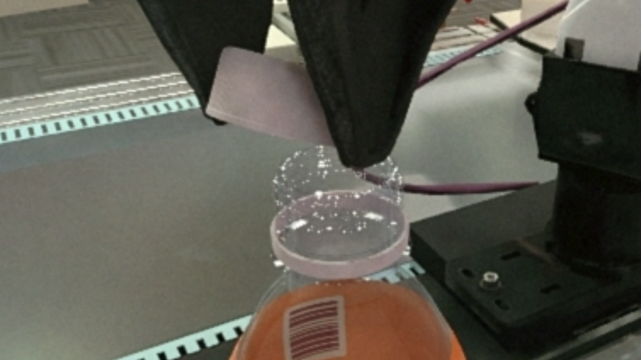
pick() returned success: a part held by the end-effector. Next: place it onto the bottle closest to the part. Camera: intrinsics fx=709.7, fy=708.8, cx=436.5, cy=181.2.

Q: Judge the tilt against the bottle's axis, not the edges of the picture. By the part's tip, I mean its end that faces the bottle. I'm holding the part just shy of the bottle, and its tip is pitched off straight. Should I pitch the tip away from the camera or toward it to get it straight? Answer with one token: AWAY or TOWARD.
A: AWAY
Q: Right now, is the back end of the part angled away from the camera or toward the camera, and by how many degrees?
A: Away from the camera, 20 degrees
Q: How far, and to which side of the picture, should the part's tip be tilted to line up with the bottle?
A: 17° to the right
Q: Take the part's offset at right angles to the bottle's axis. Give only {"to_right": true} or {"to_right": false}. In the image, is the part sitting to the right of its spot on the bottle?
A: {"to_right": false}
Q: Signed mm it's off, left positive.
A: 11.0 mm
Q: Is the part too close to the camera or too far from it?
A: Too far
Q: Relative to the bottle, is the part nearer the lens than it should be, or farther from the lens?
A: Farther
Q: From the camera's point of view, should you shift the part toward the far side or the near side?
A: The near side
